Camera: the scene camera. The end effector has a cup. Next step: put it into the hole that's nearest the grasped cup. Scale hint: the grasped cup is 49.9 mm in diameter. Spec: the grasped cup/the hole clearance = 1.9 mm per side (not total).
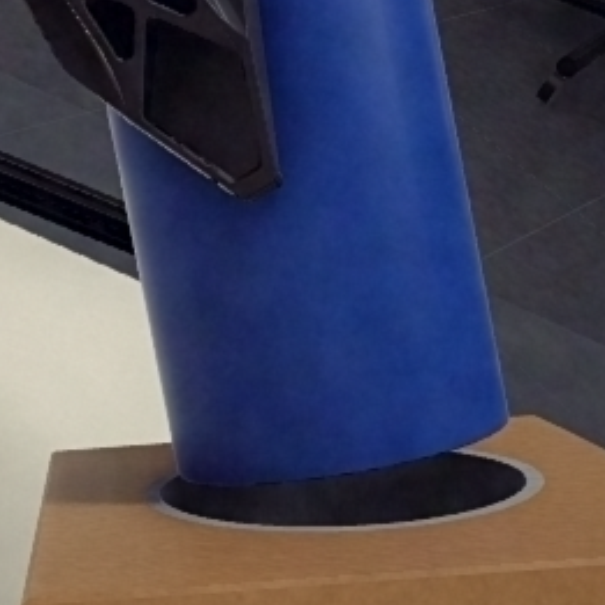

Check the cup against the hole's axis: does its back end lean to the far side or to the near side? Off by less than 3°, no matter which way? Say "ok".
ok
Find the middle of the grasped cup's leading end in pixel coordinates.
[339, 444]
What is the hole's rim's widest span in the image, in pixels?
366 px
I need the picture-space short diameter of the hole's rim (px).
78 px
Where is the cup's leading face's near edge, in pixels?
[341, 476]
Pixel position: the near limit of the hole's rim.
[341, 526]
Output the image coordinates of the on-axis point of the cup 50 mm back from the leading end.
[278, 120]
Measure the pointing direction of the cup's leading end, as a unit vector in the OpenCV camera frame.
[0.19, 0.98, 0.03]
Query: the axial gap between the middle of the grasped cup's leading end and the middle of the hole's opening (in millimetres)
5 mm
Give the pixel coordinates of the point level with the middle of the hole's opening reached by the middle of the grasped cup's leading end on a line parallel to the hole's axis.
[341, 477]
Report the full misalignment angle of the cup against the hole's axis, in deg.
7°
